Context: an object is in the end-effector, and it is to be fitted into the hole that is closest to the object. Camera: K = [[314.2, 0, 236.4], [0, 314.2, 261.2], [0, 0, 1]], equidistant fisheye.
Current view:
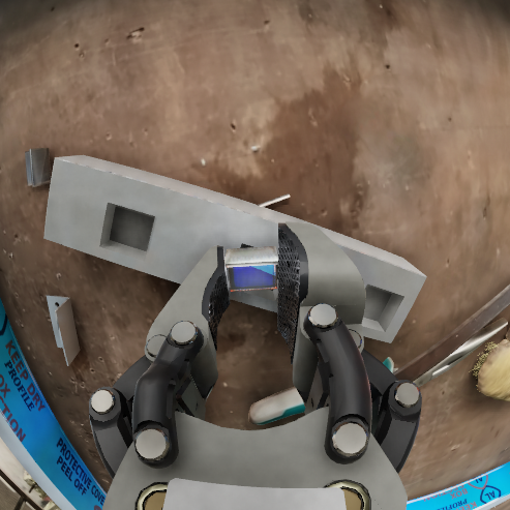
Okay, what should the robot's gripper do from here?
Tilt the object's tail end 3° away from the viewer, pivoting on its leading end. Turn it 22° clockwise, as seen from its tail end. Shift the object 0.0028 m to the right and 0.0033 m away from the viewer. Then push it straight in.
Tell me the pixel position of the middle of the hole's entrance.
(259, 273)
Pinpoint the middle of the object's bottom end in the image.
(252, 268)
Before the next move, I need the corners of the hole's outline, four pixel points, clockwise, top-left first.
(241, 243), (292, 259), (275, 301), (227, 287)
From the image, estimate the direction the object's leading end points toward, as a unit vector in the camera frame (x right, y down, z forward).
[0.04, -0.30, 0.95]
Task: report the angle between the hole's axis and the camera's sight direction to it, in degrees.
22°
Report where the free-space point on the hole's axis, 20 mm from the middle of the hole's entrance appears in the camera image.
(261, 292)
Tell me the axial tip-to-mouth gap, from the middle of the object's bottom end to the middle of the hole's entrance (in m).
0.0021 m
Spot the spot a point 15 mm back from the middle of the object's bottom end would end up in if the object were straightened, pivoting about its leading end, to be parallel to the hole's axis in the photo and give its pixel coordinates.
(253, 282)
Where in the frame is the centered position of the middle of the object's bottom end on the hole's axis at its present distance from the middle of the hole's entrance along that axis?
(259, 275)
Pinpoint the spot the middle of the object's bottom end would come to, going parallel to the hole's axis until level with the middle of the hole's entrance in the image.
(252, 267)
